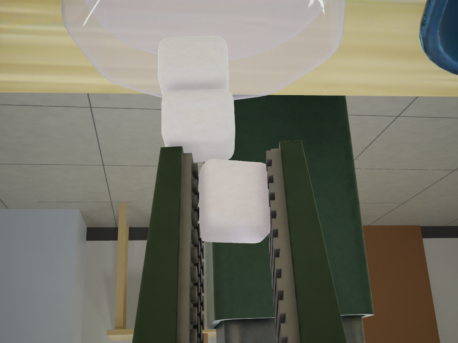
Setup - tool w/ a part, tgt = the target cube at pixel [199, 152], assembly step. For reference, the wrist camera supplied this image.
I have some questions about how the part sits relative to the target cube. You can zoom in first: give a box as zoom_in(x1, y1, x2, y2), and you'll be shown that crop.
zoom_in(120, 70, 320, 270)
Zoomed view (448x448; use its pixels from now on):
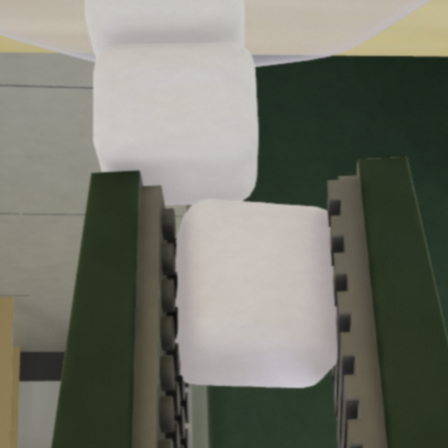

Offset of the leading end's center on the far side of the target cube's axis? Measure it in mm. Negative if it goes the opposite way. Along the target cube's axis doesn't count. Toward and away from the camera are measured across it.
2.7

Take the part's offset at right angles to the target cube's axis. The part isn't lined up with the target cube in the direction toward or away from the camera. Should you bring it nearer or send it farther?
Nearer
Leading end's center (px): [253, 222]
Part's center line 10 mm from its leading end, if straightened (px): [257, 316]

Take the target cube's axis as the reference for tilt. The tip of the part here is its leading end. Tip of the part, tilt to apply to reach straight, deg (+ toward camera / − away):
7°

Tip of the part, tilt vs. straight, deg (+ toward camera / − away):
-7°
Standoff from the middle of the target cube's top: 3.4 mm

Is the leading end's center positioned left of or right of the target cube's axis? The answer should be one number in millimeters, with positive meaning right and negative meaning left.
7.4

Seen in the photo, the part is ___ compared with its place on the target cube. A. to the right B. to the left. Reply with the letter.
A
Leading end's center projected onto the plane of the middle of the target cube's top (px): [252, 191]
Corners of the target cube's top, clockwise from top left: [98, 156], [254, 151], [251, 208], [112, 212]

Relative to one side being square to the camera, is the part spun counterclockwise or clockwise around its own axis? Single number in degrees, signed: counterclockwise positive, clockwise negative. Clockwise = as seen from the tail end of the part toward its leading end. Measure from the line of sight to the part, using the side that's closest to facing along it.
-13

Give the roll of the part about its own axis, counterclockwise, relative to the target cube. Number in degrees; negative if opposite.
-11

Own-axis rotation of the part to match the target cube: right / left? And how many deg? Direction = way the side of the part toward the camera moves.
11 degrees left
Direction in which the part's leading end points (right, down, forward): [-0.03, -0.89, 0.46]
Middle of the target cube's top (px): [179, 184]

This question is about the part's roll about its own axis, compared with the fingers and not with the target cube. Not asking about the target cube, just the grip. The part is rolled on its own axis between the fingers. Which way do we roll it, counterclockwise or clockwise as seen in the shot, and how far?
Counterclockwise, 14°
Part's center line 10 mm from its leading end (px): [257, 312]
